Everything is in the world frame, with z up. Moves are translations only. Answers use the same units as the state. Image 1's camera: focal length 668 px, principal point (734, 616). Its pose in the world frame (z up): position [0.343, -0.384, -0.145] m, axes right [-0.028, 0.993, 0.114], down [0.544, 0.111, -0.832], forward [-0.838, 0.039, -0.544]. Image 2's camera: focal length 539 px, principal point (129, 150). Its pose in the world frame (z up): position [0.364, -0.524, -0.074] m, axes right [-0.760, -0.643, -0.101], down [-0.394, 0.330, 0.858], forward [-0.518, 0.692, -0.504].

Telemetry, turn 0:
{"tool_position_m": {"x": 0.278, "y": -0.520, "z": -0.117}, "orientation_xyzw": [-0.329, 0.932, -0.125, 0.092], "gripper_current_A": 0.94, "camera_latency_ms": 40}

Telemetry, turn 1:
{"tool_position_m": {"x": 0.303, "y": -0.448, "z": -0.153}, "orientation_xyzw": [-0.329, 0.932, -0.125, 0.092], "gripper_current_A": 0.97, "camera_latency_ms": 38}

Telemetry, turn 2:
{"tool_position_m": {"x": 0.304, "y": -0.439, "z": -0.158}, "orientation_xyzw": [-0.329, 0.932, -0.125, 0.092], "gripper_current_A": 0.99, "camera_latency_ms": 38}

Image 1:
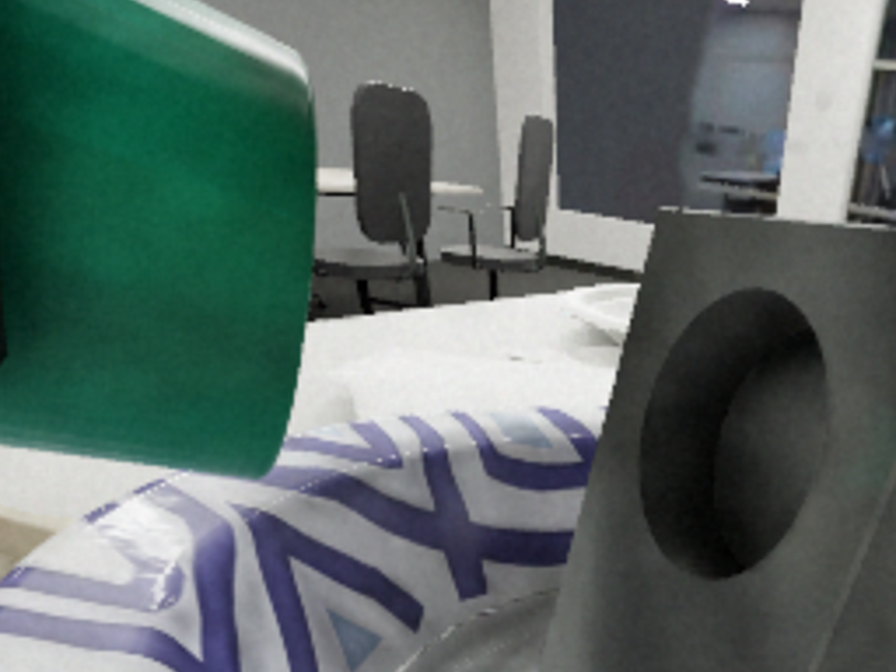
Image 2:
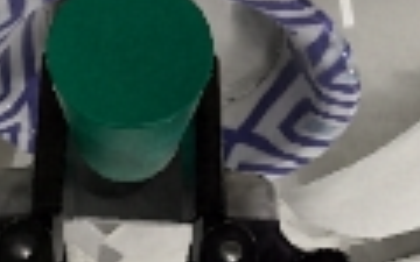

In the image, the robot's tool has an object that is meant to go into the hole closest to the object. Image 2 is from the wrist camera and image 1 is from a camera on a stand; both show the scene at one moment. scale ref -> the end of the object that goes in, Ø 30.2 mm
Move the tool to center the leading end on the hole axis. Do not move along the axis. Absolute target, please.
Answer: {"x": 0.308, "y": -0.437, "z": -0.160}
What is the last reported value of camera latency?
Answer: 38 ms
